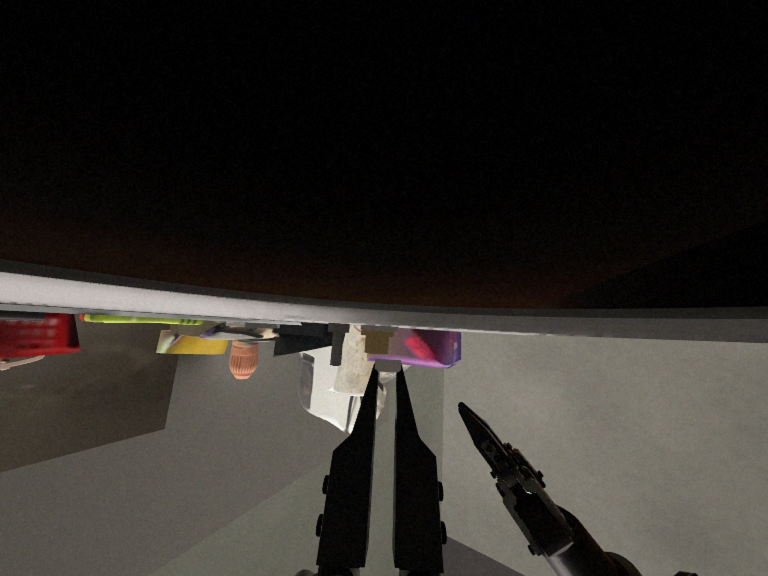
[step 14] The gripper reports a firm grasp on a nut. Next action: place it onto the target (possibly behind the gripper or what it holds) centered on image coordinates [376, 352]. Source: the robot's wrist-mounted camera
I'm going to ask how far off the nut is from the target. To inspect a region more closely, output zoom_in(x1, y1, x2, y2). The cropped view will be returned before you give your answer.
zoom_in(340, 320, 440, 420)
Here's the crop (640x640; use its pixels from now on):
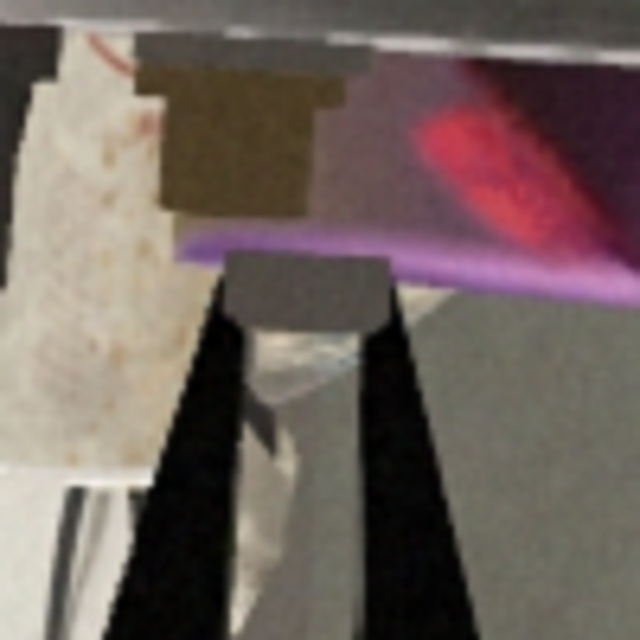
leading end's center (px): [307, 254]
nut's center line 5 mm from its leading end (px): [304, 330]
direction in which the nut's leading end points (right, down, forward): [0.05, -0.95, 0.30]
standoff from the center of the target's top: 3.5 mm
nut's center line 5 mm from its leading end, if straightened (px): [303, 329]
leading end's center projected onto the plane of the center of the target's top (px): [310, 202]

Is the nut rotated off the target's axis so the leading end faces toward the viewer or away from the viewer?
away

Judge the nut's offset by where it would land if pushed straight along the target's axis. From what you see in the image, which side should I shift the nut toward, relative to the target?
The left

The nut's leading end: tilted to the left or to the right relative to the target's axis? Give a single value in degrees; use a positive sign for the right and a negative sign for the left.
-1

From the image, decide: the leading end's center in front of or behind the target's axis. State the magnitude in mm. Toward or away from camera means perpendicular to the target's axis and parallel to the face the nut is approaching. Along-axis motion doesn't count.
Hard to tell from this view: somewhere between 3.0 mm behind and 19.0 mm behind. I'd look again from closer, or from another side.
